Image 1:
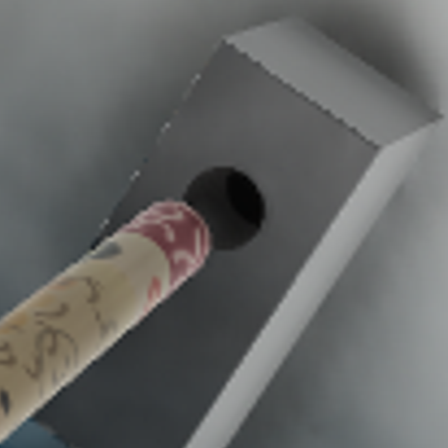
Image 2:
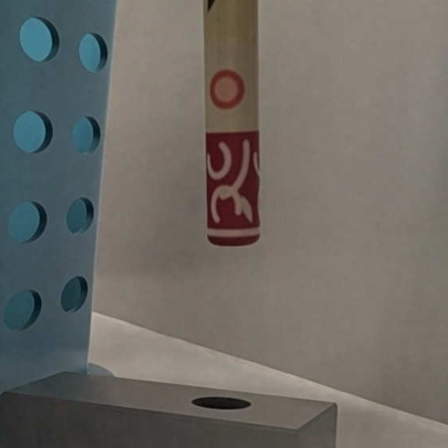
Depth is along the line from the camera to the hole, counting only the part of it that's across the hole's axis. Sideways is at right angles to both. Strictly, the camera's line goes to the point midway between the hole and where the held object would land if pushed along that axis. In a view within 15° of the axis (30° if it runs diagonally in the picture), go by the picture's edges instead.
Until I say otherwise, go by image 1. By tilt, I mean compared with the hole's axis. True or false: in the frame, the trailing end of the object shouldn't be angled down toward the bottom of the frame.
True
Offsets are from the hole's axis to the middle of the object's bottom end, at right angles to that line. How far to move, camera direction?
1.9 mm away from the camera.
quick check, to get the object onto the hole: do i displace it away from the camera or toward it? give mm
away from the camera, 1.9 mm
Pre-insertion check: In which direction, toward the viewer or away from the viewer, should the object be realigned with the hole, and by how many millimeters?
Away from the viewer, 1.9 mm
